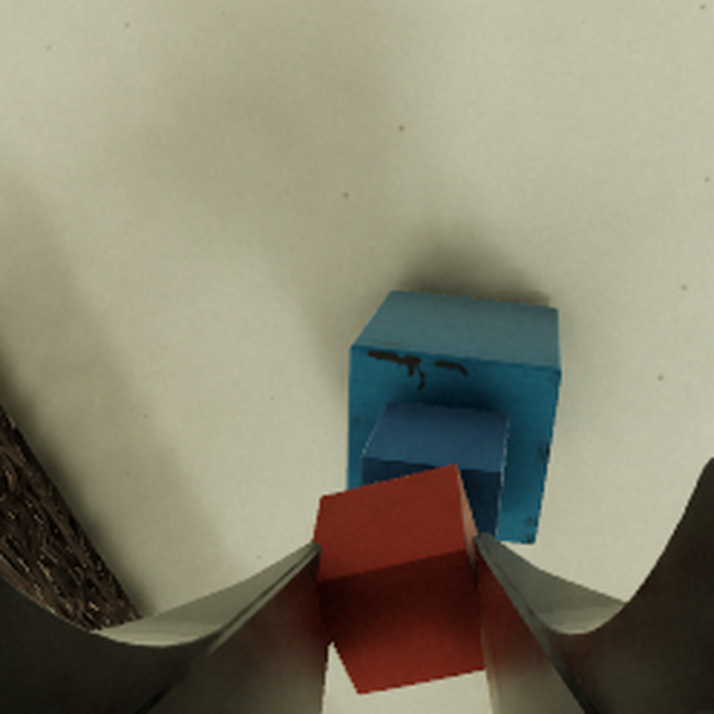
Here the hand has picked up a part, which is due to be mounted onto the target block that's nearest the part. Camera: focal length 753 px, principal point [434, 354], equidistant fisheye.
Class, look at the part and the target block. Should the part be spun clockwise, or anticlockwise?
clockwise
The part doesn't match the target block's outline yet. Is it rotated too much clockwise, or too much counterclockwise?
It's rotated too much counterclockwise.
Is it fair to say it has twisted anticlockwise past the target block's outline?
Yes
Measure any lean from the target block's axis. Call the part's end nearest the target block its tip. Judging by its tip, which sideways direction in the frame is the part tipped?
Left
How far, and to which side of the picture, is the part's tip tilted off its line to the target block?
10° to the left
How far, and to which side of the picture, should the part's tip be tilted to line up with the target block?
10° to the right
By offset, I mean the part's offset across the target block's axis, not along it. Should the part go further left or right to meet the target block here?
right
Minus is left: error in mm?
-3.3 mm
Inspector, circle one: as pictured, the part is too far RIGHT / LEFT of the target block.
Left
